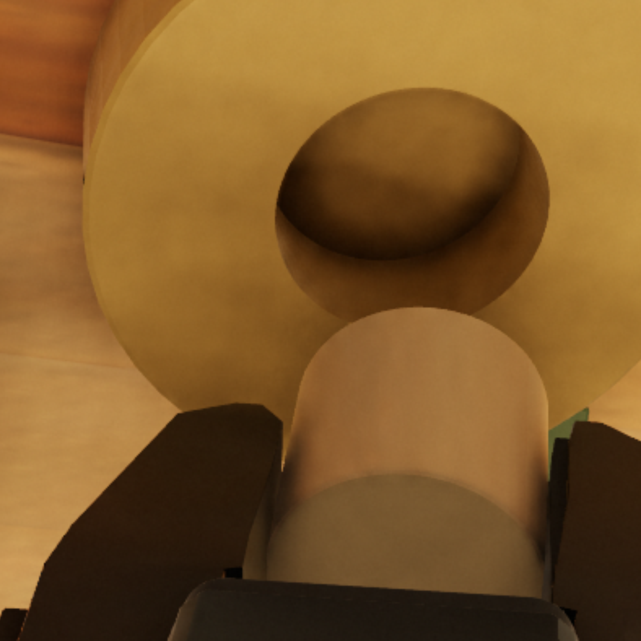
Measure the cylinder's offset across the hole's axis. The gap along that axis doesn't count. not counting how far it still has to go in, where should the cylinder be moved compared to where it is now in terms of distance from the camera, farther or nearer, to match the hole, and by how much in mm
nearer, 16.0 mm

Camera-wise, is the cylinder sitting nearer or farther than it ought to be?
farther

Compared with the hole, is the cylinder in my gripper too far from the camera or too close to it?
It's too far from the camera.

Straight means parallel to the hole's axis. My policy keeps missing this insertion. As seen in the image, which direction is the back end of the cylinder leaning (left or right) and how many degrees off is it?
Left, 13 degrees

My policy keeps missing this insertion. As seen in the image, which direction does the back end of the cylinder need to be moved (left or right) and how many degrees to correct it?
Right, 13 degrees

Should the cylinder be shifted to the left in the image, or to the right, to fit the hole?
It should be shifted to the right.

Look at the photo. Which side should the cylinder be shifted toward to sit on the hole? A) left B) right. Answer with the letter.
B

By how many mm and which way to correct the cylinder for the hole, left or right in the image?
5.6 mm right
